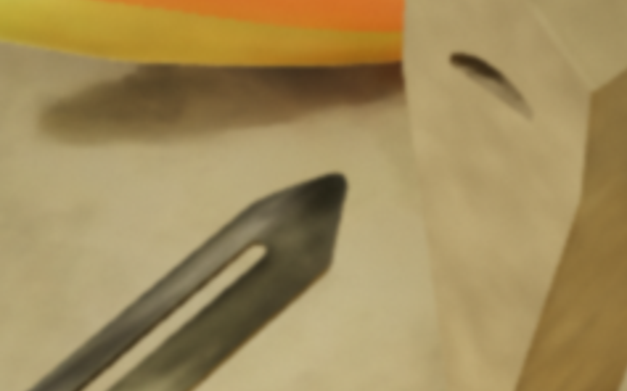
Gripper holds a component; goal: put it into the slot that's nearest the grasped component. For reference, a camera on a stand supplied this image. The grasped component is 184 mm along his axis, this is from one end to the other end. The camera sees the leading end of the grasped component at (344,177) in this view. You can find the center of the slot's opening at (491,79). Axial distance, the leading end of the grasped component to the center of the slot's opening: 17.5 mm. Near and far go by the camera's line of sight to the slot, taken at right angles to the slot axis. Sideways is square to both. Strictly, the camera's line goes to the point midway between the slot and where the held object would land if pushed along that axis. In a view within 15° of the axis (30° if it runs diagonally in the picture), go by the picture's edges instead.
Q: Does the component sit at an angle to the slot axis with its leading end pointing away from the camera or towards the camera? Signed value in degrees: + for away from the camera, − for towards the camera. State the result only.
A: -10
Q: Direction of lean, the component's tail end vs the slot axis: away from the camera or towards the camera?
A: away
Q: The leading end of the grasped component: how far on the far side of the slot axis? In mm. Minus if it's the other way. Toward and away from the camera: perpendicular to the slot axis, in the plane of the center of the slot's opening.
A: +0.4
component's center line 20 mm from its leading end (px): (166,334)
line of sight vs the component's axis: 73°
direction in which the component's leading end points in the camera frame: [0.69, -0.59, 0.41]
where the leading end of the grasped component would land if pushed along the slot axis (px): (489,80)
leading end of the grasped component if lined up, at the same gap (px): (346,175)
